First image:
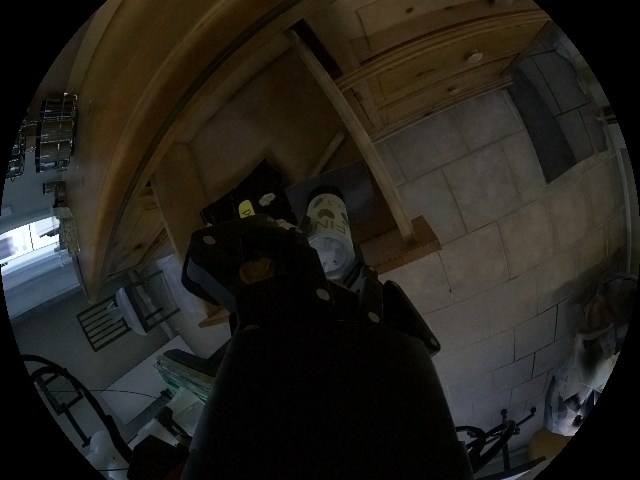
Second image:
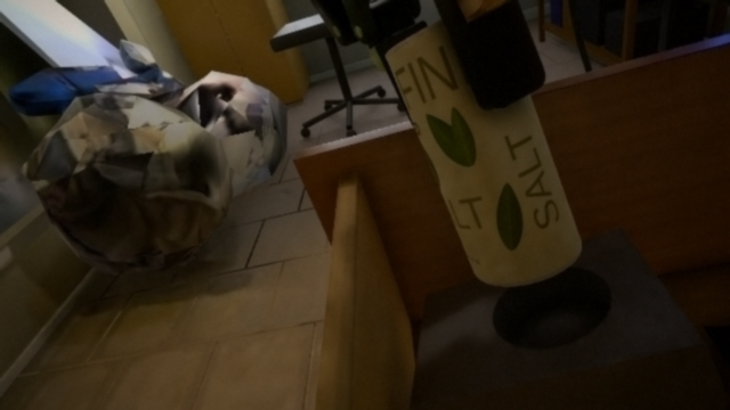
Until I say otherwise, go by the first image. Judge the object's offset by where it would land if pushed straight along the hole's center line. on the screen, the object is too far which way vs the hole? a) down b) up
a
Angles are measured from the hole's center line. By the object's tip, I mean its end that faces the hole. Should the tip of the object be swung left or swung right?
It should be swung left.
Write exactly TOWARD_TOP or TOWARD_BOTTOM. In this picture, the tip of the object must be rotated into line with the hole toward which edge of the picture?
TOWARD_BOTTOM
